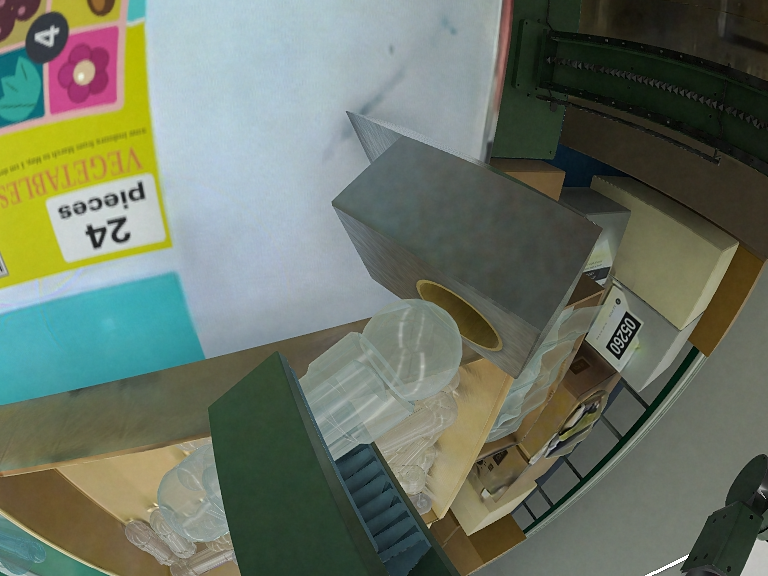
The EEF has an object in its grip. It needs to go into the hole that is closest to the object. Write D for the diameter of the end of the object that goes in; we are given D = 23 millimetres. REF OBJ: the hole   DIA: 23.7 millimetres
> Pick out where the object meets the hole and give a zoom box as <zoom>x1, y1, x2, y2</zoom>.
<zoom>260, 220, 600, 560</zoom>
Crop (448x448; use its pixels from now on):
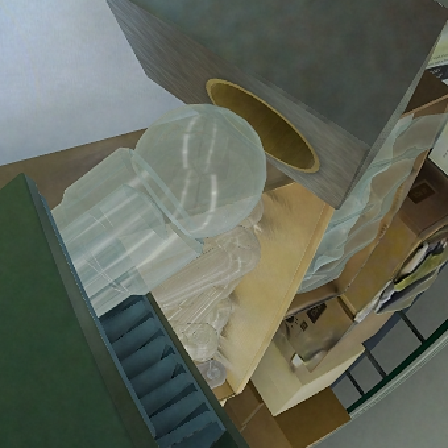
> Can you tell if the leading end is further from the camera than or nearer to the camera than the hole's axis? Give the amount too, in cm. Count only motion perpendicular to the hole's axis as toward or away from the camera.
nearer, 0.34 cm
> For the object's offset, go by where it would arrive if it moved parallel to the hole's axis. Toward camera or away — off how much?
3.4 mm toward the camera.
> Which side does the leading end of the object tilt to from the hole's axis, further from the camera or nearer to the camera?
nearer
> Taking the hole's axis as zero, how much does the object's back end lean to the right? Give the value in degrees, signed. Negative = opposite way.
-12
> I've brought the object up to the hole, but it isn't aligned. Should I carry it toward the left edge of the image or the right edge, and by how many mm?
The right edge, 1.2 mm
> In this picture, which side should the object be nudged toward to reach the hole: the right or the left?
It should be nudged toward the right.
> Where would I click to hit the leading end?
(251, 128)
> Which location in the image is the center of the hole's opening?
(261, 127)
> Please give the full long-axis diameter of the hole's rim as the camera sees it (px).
131 px
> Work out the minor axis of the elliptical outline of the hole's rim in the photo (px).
37 px
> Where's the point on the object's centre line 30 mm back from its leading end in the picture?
(116, 233)
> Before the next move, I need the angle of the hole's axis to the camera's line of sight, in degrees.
74°
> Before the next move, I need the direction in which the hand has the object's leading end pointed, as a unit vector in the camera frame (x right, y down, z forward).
[0.79, -0.62, 0.02]
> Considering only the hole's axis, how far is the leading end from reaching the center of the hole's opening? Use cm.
0.22 cm
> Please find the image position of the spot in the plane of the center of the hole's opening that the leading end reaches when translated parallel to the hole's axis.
(259, 119)
